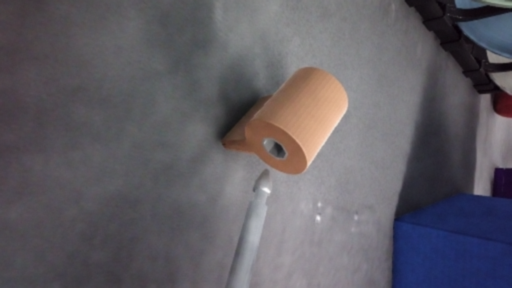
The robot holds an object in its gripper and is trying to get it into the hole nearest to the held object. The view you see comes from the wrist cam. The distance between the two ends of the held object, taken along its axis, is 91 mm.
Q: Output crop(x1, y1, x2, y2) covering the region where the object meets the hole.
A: crop(190, 110, 320, 240)
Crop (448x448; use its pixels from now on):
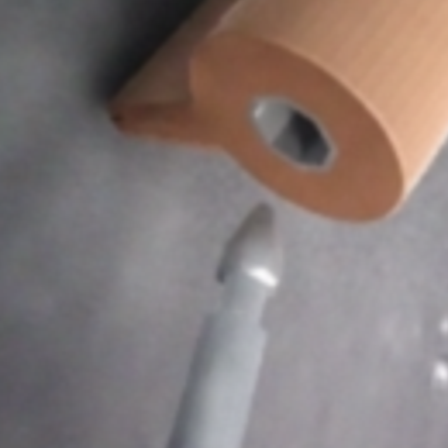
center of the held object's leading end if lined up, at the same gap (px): (246, 190)
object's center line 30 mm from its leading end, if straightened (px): (110, 409)
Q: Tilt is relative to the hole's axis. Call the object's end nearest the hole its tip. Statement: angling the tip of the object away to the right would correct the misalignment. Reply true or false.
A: true
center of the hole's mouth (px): (291, 133)
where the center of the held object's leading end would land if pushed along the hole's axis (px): (308, 152)
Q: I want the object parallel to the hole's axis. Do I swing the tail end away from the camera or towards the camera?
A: away
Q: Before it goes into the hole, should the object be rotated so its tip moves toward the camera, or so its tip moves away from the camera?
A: It should be rotated so its tip moves toward the camera.
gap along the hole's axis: 10 mm
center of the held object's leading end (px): (264, 208)
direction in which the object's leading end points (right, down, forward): [0.22, -0.70, 0.68]
